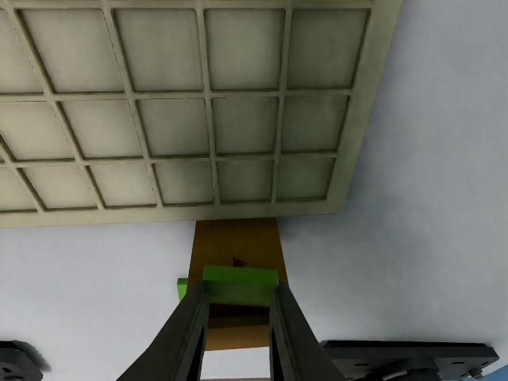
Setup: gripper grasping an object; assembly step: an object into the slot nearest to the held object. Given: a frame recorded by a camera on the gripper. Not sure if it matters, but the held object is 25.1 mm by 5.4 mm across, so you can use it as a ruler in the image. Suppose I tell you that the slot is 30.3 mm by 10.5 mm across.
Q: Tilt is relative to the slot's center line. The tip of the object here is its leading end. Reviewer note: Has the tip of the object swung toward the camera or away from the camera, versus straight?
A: The tip has swung 13° away from the camera.

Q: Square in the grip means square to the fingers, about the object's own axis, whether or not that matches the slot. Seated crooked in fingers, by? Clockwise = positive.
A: +2°

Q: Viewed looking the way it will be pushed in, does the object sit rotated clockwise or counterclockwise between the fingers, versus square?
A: clockwise

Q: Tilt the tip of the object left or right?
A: Right

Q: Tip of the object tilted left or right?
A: Left

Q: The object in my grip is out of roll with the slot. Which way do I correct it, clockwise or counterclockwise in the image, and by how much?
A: Counterclockwise, by 6°.

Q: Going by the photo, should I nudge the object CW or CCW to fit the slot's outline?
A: Nudge it 6° CCW.
